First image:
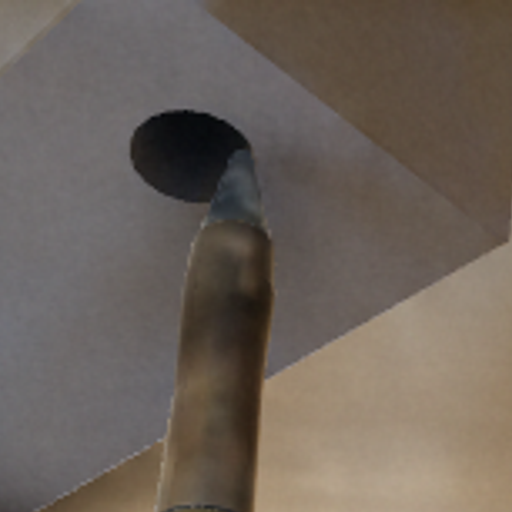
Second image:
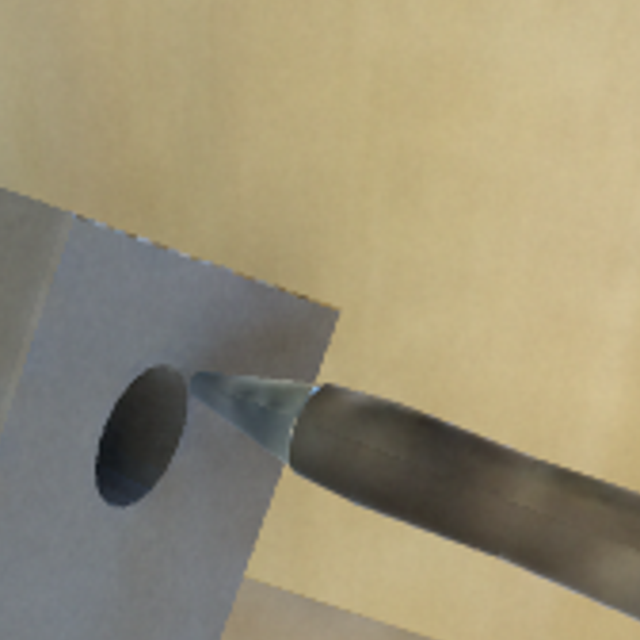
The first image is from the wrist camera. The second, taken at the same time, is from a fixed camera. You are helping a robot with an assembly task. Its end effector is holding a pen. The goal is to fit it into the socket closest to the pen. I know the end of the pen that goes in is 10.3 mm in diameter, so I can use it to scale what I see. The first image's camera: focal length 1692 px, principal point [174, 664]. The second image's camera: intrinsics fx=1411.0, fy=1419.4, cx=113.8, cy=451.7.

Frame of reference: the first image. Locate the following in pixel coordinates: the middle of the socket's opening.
[192, 158]
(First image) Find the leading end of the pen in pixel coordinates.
[242, 155]
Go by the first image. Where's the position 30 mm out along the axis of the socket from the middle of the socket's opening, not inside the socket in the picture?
[150, 359]
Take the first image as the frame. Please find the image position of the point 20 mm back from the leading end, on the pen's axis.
[229, 296]
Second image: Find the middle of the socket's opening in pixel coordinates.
[143, 436]
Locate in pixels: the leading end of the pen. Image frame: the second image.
[194, 382]
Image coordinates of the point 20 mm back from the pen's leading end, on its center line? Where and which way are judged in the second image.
[377, 453]
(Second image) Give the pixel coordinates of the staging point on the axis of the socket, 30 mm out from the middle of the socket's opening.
[413, 556]
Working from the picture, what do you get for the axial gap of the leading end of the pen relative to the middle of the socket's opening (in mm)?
2
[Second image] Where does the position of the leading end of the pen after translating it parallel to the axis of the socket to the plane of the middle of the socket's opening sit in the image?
[177, 375]
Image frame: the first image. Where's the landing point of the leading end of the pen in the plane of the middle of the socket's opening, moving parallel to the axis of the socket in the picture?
[244, 142]
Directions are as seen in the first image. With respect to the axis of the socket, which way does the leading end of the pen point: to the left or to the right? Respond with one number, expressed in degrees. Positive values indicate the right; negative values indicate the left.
-4
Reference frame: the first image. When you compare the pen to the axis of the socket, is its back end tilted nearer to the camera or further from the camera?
further
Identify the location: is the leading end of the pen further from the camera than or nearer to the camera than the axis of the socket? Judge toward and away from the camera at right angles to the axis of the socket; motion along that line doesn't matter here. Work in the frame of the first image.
nearer
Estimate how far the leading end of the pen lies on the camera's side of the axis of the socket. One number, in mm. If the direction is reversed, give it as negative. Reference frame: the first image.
4
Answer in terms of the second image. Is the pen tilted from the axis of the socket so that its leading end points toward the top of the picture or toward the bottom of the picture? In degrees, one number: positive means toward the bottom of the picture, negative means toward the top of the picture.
1
